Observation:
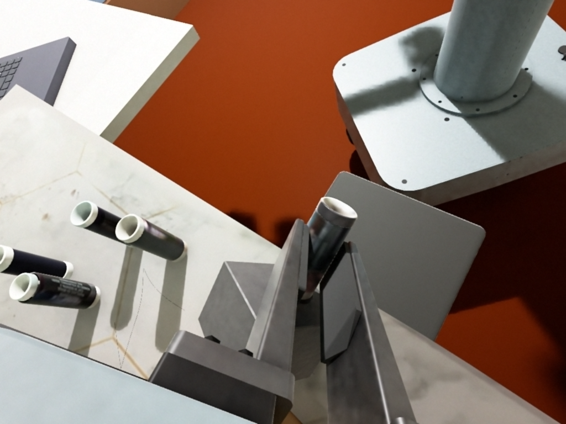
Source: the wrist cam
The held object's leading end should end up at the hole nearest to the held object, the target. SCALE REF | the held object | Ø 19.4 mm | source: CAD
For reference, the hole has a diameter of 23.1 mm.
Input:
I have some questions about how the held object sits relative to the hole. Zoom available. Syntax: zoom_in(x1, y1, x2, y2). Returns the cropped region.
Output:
zoom_in(200, 160, 370, 330)
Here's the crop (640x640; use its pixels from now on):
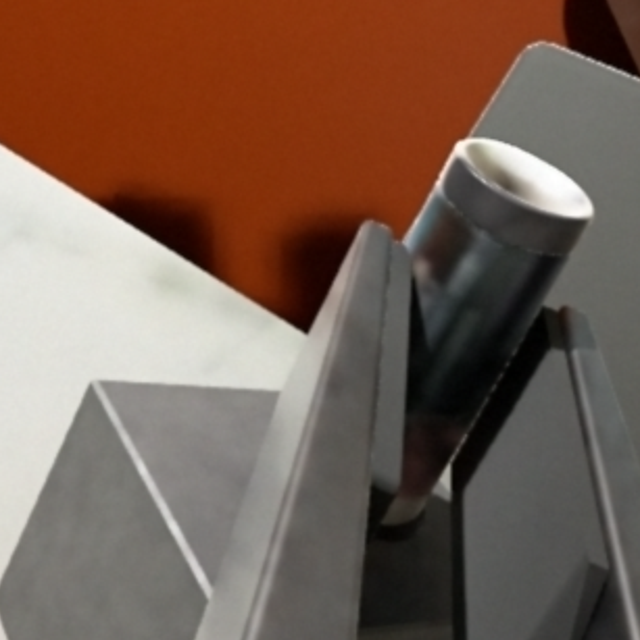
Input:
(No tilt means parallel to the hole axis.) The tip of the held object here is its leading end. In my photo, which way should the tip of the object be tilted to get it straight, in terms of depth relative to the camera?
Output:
Toward the camera
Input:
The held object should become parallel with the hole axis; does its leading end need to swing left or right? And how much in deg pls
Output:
0°
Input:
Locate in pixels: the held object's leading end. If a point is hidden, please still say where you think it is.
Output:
(361, 476)
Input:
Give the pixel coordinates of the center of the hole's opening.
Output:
(353, 484)
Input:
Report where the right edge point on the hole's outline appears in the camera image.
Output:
(423, 526)
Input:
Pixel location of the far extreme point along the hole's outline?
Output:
(372, 451)
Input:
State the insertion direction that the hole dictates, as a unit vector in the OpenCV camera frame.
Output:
[-0.42, 0.85, 0.31]
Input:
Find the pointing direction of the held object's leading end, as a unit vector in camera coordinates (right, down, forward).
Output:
[-0.39, 0.83, 0.40]
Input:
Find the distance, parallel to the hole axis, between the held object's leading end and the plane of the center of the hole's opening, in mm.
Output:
1.9 mm
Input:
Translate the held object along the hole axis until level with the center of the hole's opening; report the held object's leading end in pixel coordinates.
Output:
(355, 486)
